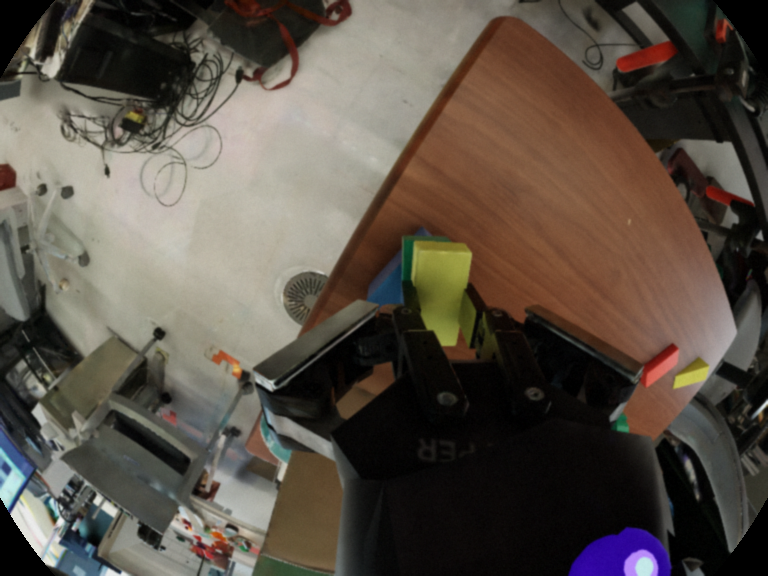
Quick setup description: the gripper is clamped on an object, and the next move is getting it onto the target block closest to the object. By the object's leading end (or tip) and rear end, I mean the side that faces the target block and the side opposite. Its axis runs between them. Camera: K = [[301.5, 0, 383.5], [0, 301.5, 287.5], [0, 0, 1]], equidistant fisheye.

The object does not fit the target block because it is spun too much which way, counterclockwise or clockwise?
clockwise
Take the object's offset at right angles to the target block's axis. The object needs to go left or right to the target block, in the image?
Left
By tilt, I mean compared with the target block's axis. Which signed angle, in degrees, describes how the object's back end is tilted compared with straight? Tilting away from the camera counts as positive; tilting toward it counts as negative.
+5°
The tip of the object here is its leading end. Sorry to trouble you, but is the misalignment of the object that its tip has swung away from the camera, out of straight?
No
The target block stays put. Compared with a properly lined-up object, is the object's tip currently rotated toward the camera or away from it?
The tip is rotated 5° toward the camera.
